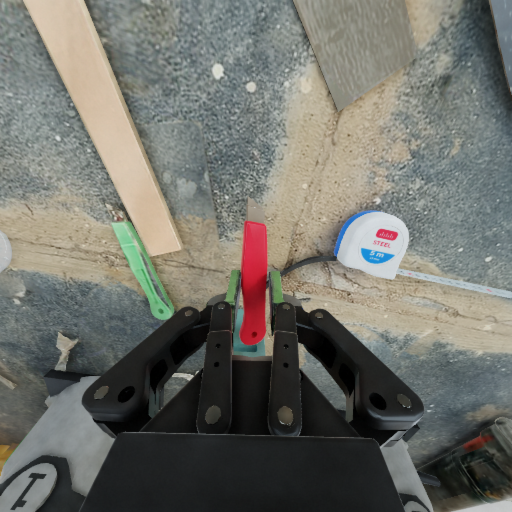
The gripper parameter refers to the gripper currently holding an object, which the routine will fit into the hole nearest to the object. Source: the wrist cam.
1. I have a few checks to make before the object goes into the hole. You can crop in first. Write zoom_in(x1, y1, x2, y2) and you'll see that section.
zoom_in(160, 230, 300, 370)
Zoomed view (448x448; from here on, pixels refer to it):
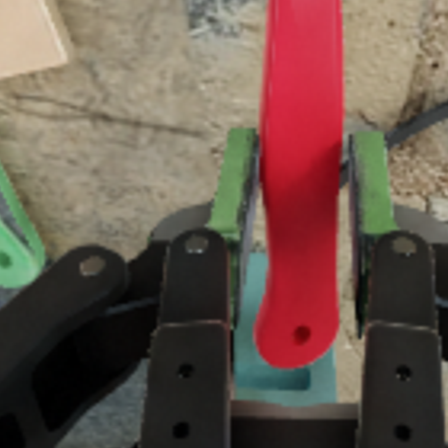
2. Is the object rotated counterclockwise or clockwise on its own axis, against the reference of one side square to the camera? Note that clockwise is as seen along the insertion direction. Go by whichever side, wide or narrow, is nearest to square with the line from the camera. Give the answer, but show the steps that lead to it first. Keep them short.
Across its leading end, its midline runs from [277, 365] to [314, 355]
Square to the camera, that would run from [276, 360] to [315, 360]
So it's rolled about 19° counterclockwise
Answer: counterclockwise
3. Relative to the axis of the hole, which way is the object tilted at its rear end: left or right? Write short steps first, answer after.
Leading end at [296, 360]
50 mm back along its center line: [297, 226]
If it were straight, that would be at [310, 227]
The difference has a component of 13.1 px left
At about 3.63 px/mm, that's 13.1 / 3.63 = 3.6 mm
Its rear end leans asin(3.6 / 50) = 4° that way, so its leading end points right
Answer: left
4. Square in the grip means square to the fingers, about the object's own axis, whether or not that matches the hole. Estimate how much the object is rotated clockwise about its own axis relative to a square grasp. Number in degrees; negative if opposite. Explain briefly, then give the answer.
Across its leading end, its midline runs from [277, 365] to [314, 355]
Square in the fingers, that would run from [276, 359] to [315, 360]
So it's rolled about 20° counterclockwise
Answer: -20
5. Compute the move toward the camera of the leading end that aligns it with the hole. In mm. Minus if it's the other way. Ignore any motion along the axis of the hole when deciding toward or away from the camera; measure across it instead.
0.5
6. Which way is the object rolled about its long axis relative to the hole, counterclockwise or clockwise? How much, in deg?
counterclockwise, 19 degrees
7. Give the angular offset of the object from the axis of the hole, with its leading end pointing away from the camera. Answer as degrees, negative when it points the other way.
0
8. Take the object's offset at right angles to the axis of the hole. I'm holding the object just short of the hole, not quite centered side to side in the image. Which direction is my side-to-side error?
Rightward.
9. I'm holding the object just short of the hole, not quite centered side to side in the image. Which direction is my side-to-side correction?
Leftward.
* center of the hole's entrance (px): [267, 376]
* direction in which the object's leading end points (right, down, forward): [-0.02, 0.92, 0.40]
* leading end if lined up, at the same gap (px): [268, 358]
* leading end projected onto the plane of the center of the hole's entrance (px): [294, 378]
